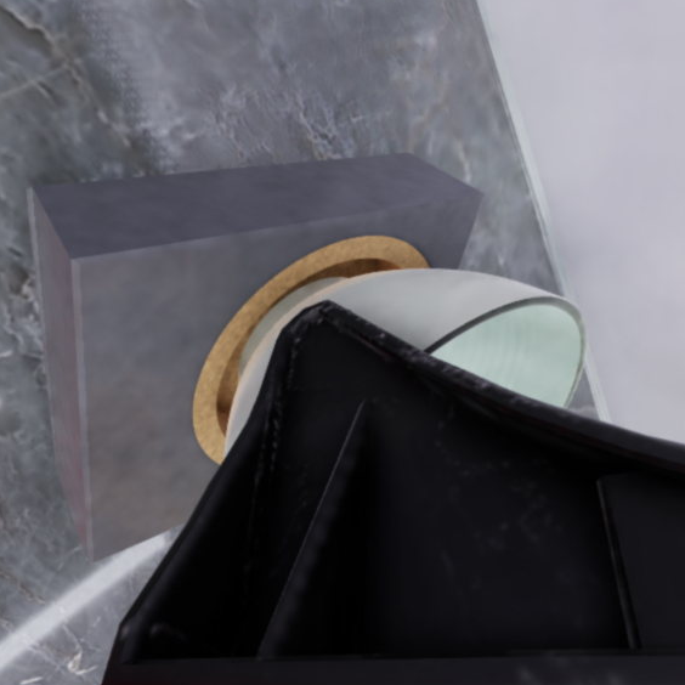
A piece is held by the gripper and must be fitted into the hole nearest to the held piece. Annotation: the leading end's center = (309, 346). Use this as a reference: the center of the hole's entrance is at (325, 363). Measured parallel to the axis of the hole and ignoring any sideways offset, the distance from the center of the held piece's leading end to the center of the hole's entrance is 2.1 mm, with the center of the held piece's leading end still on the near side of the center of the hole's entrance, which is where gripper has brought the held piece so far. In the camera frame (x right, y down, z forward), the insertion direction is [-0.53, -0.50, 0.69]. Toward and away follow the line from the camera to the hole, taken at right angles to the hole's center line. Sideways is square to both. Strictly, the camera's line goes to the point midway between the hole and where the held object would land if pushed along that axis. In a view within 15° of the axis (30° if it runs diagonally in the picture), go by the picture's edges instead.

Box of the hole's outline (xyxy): [216, 258, 417, 455]
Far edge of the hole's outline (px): (365, 406)
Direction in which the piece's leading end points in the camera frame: [-0.53, -0.50, 0.69]
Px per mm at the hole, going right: 2.8
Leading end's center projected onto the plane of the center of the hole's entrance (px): (306, 343)
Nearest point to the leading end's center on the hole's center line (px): (329, 367)

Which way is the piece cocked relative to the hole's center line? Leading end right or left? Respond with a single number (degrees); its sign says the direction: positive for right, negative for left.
-0.4

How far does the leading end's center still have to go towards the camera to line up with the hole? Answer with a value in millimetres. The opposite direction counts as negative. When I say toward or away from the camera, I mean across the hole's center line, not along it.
-17
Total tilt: 0.4 degrees
